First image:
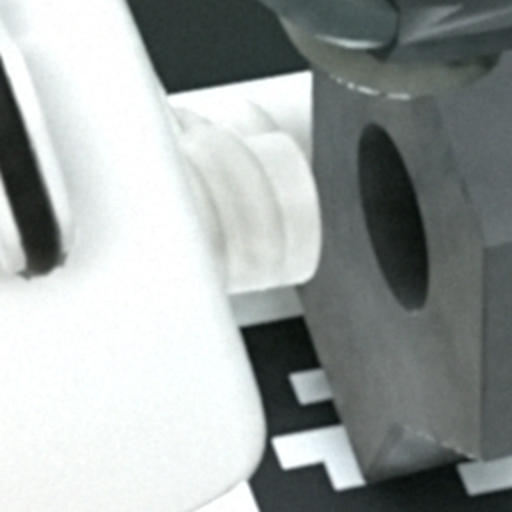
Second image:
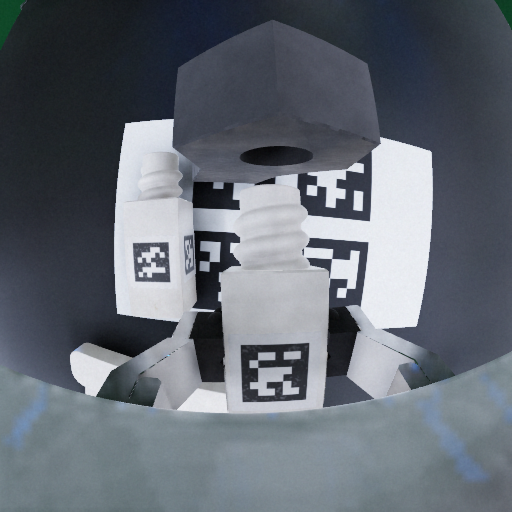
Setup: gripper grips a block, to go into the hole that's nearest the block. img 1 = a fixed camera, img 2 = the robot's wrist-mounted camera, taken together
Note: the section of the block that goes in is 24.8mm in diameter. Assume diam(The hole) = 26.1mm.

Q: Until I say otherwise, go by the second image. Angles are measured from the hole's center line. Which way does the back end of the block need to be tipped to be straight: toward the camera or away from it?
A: The back end needs to be tipped away from the camera.
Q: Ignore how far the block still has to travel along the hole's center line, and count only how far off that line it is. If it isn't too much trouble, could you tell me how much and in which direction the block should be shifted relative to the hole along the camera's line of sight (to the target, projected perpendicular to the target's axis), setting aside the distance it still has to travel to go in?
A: 3.7 mm away from the camera
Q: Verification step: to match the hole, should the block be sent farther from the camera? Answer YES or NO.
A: YES
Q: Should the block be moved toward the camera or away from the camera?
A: away from the camera
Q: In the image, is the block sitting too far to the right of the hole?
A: No
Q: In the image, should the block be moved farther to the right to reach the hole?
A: Yes
